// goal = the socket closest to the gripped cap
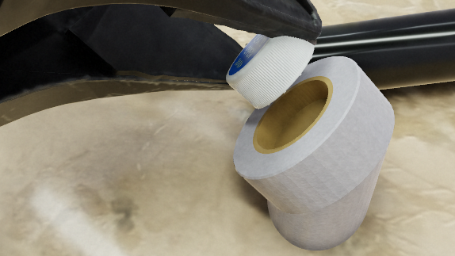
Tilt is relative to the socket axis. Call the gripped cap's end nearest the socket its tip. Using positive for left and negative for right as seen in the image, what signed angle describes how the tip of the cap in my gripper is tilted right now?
-4°
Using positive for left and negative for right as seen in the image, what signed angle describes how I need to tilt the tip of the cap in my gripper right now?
4°
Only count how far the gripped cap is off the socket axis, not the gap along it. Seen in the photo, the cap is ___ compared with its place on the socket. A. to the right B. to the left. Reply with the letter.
A
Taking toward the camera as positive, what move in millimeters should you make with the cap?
9.2 mm
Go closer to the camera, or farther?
Closer.
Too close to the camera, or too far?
Too far.
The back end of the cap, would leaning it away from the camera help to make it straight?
No
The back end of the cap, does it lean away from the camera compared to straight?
Yes
